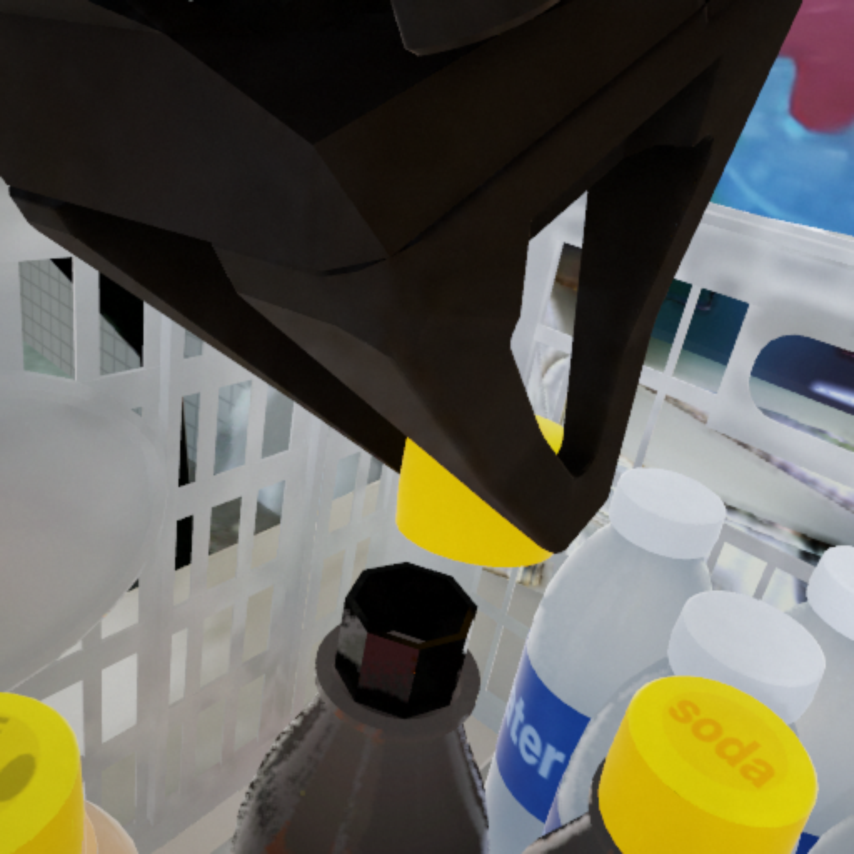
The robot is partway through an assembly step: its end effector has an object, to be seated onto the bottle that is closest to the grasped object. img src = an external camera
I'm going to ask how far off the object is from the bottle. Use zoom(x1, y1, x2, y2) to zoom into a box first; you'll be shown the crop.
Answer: zoom(220, 350, 610, 740)
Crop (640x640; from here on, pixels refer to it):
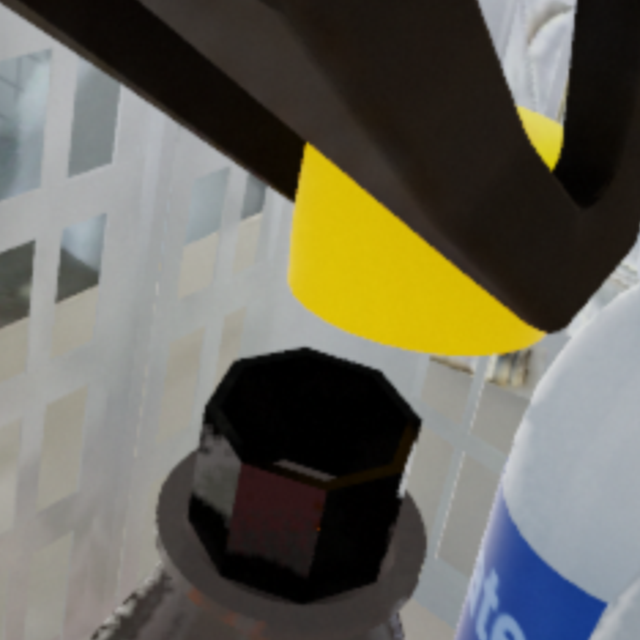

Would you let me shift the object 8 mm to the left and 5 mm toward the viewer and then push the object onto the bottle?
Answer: No. Tilt the object's tail end 2.7° to the right and 9.4° toward the viewer, pivoting on its leading end. Then make that move, and slide it straight on.
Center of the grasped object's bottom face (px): [419, 293]
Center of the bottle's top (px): [315, 413]
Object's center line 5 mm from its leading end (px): [427, 249]
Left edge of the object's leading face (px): [287, 269]
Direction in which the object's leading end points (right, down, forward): [-0.15, 0.95, 0.28]
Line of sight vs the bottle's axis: 52.0°
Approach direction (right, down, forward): [-0.17, 0.89, 0.43]
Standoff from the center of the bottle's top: 14 mm
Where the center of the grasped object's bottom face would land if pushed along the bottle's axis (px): [393, 401]
